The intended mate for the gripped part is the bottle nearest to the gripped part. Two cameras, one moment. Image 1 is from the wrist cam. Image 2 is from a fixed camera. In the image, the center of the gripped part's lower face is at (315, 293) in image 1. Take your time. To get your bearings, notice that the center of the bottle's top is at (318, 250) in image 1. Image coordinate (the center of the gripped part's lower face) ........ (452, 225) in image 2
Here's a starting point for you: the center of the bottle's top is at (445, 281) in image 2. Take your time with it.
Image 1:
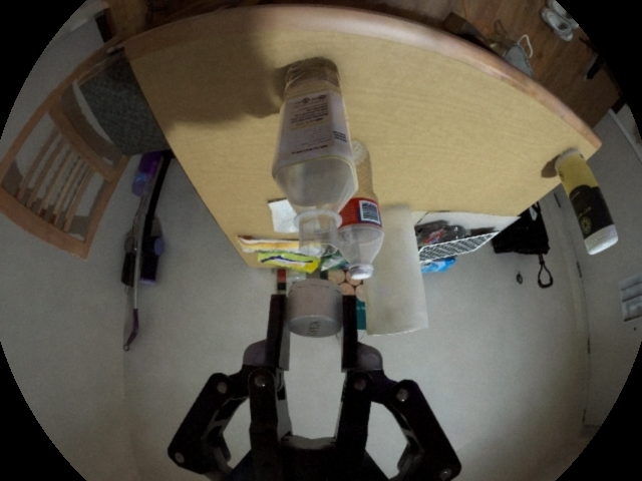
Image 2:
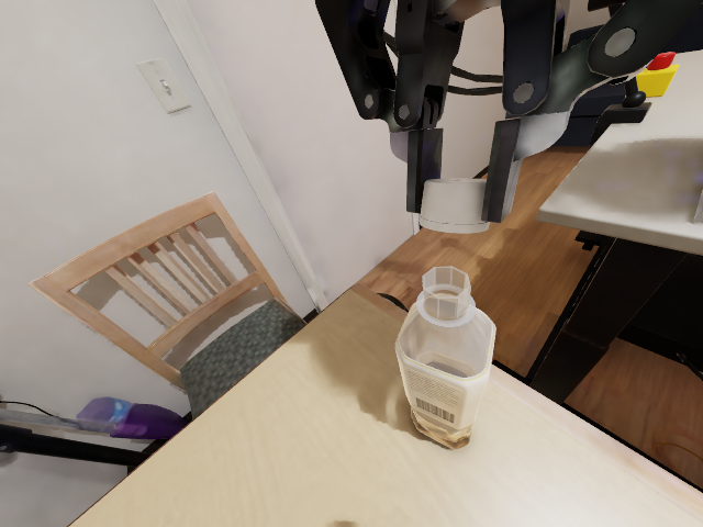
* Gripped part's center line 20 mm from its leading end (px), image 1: (314, 326)
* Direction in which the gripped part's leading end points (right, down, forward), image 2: [0.03, 0.92, 0.40]
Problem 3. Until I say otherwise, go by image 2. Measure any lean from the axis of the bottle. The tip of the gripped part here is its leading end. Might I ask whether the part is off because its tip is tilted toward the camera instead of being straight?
Yes
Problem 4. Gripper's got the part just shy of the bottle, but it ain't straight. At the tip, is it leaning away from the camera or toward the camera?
Toward
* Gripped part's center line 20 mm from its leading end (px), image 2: (458, 182)
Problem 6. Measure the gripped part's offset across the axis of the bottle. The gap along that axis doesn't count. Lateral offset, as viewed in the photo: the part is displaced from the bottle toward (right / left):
Right
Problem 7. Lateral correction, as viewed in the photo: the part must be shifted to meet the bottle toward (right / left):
Left
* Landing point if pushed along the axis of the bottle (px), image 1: (314, 244)
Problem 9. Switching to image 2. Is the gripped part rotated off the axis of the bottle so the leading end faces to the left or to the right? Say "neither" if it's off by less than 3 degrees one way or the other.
Left
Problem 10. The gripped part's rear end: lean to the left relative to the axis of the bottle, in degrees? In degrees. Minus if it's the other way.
-5
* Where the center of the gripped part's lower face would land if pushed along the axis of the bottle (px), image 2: (450, 268)
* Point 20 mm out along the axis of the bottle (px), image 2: (446, 253)
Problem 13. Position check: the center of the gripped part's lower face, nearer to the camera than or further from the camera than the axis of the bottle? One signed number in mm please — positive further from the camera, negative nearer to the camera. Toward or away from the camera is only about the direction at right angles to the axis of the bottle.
+10
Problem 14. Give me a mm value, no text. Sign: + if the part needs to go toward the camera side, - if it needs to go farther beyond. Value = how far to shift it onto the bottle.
10
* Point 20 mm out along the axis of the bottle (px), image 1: (319, 280)
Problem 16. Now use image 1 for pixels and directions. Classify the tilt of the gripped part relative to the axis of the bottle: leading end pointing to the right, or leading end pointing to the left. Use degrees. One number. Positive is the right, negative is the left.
+4
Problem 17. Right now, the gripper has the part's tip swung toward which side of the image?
Right
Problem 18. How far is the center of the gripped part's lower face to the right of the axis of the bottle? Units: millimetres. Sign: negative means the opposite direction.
-2
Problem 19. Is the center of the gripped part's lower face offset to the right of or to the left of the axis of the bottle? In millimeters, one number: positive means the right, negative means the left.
-2
